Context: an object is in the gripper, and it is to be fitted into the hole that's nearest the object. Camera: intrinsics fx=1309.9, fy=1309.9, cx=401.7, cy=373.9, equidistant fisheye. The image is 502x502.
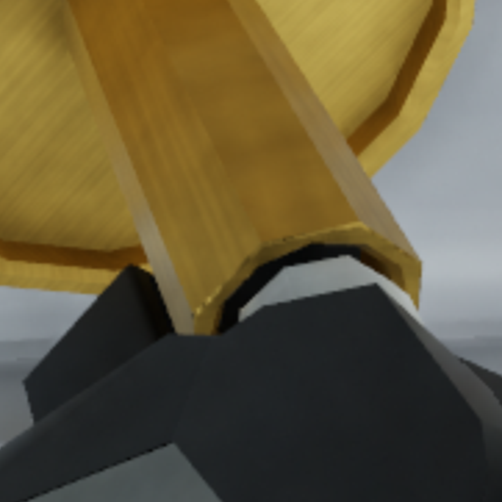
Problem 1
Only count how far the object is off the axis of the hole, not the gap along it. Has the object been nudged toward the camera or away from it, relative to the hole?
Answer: Toward it

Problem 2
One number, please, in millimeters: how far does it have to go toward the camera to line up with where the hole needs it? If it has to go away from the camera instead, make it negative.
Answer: -4.4 mm

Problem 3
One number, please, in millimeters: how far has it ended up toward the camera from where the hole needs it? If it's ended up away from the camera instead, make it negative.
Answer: +4.4 mm

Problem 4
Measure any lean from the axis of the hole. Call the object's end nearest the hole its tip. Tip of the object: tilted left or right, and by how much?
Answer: Right by 3.1°
